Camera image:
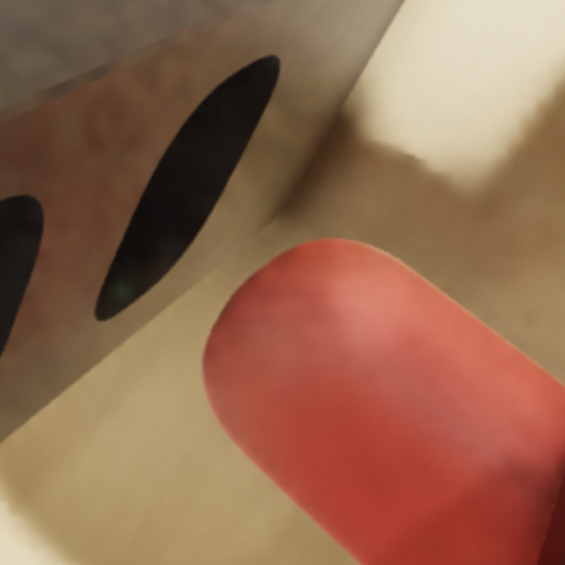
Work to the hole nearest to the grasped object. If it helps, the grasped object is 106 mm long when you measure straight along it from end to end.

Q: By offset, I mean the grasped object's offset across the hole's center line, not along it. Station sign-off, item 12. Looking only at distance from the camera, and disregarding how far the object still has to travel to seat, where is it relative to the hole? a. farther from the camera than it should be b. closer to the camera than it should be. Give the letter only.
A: a
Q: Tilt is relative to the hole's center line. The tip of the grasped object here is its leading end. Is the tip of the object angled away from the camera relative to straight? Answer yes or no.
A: yes
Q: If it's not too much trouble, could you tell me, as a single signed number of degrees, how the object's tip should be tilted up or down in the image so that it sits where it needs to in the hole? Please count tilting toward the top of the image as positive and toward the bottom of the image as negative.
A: -1.9°
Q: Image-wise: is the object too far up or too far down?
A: Too far down
